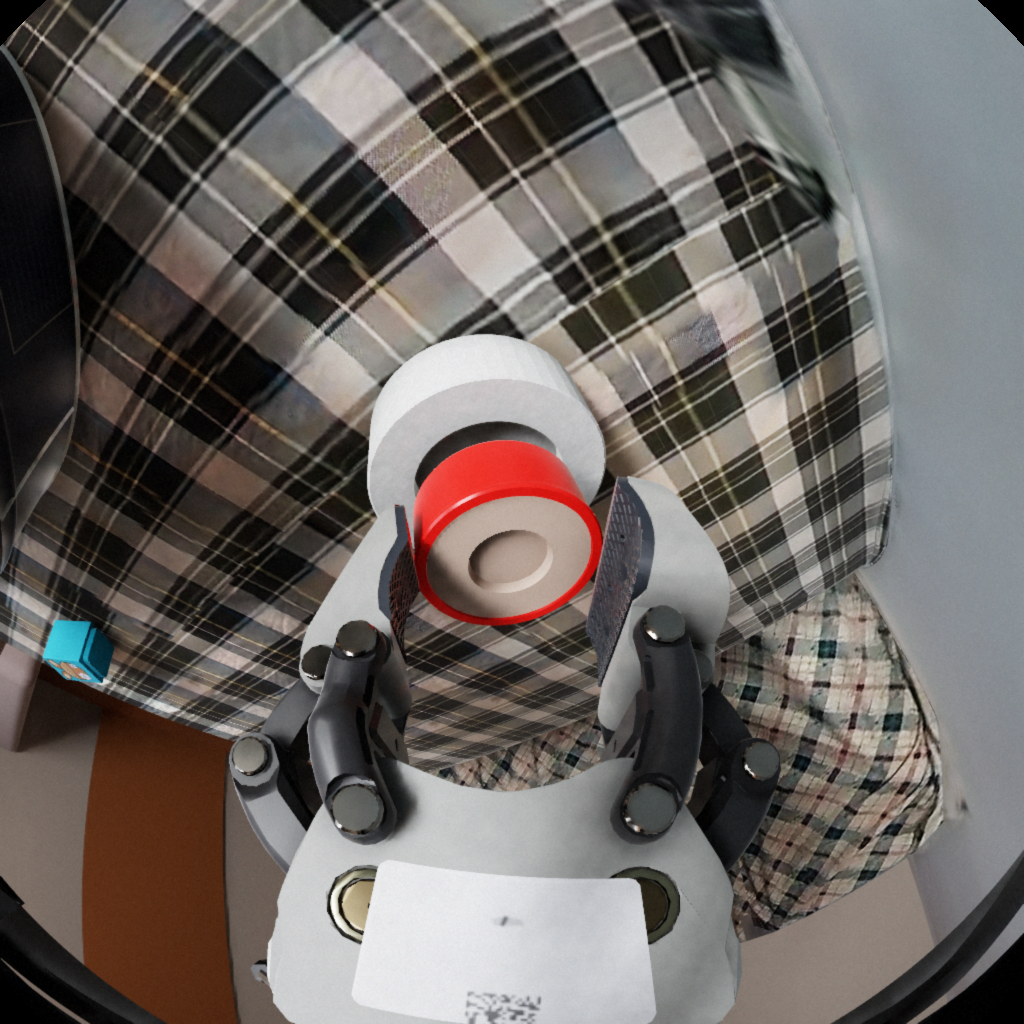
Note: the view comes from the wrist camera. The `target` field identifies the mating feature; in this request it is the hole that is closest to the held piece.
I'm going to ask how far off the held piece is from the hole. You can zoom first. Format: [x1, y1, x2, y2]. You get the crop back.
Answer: [270, 300, 590, 620]
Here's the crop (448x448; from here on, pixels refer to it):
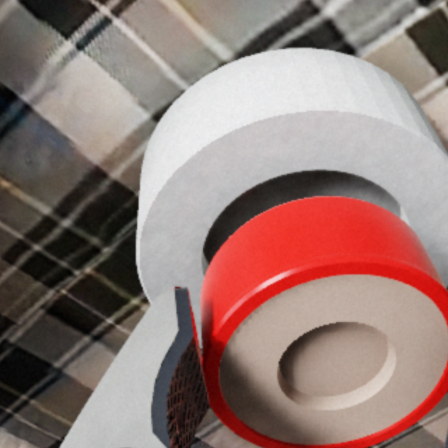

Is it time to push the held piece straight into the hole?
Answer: No. Swing the held piece's tail end 7° further from the camera, pivoting on its leading end. Shift the held piece 6 mm further from the camera. Then guide it straight in.

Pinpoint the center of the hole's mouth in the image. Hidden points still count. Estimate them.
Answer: (308, 258)

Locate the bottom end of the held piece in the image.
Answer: (317, 295)

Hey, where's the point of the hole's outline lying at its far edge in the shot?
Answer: (324, 326)

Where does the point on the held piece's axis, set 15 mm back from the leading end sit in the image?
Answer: (329, 339)

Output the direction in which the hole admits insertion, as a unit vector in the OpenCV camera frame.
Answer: [-0.18, -0.70, 0.69]

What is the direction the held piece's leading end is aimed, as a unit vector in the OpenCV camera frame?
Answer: [-0.19, -0.61, 0.77]

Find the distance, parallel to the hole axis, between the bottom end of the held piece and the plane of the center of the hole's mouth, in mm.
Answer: 19 mm

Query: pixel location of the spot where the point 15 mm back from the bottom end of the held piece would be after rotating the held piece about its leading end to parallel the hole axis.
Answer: (329, 345)

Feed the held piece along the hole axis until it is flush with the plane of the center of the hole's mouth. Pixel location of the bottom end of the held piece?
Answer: (304, 240)

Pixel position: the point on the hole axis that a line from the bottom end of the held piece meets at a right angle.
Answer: (320, 312)
